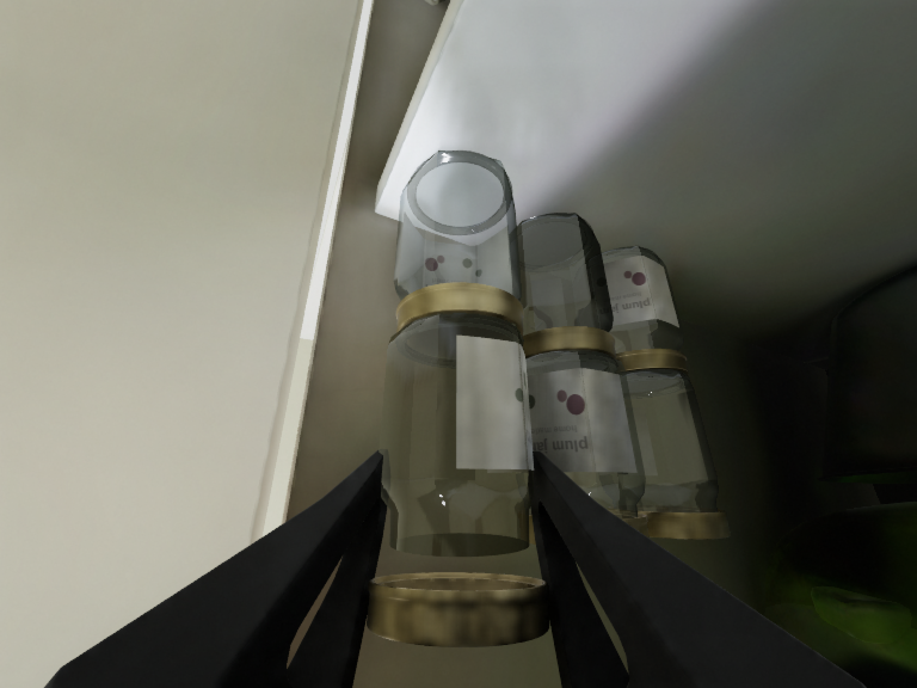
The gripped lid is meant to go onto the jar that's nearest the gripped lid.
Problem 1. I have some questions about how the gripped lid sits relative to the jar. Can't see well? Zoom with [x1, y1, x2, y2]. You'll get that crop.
[360, 388, 660, 688]
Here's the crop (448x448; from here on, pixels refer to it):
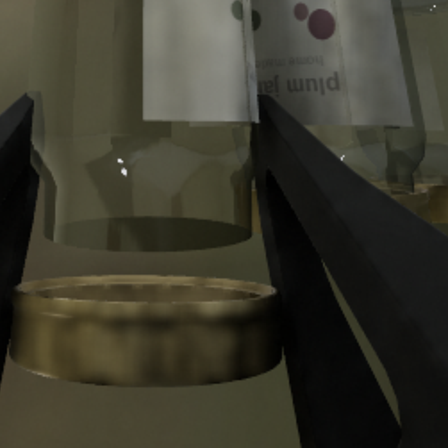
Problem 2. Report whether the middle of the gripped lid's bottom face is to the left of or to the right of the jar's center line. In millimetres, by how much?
0.3 mm left
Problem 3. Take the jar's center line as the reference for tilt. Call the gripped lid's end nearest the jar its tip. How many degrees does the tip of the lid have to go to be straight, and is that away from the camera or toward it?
8°, toward the camera
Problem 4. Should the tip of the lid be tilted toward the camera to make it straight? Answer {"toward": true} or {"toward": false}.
{"toward": true}
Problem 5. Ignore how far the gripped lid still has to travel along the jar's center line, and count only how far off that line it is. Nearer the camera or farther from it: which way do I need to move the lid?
Farther from it.
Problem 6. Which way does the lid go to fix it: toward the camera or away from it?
Away from the camera, 6.1 mm.
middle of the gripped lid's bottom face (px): (146, 286)
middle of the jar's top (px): (147, 231)
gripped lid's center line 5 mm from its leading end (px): (145, 320)
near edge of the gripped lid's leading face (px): (145, 303)
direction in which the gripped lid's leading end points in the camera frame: [0.01, -0.87, 0.50]
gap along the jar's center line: 7.8 mm
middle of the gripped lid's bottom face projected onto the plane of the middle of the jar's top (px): (146, 237)
